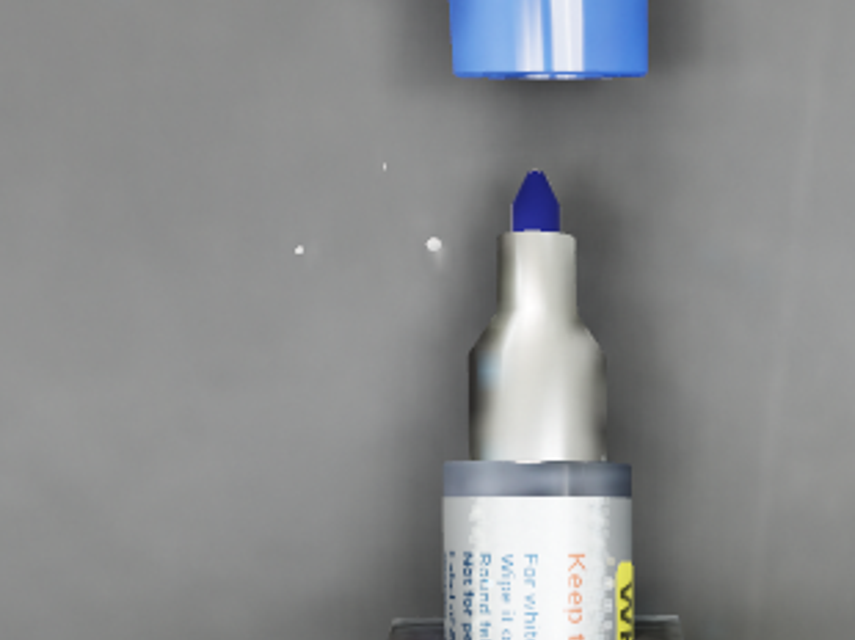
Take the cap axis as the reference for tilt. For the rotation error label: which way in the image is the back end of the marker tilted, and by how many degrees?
Left, 1.9°

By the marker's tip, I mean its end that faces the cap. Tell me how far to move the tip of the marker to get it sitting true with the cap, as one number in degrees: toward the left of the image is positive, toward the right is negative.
1.9°

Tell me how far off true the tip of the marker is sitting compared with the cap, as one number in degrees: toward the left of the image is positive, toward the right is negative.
-1.9°

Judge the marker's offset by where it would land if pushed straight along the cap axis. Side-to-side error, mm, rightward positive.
-1.8 mm

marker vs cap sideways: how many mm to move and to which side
1.8 mm, right

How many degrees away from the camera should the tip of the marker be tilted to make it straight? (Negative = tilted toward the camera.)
-14.0°

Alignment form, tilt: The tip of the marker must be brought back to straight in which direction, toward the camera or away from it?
The tip must be brought back 14.0° toward the camera.

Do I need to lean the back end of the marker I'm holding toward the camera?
No.
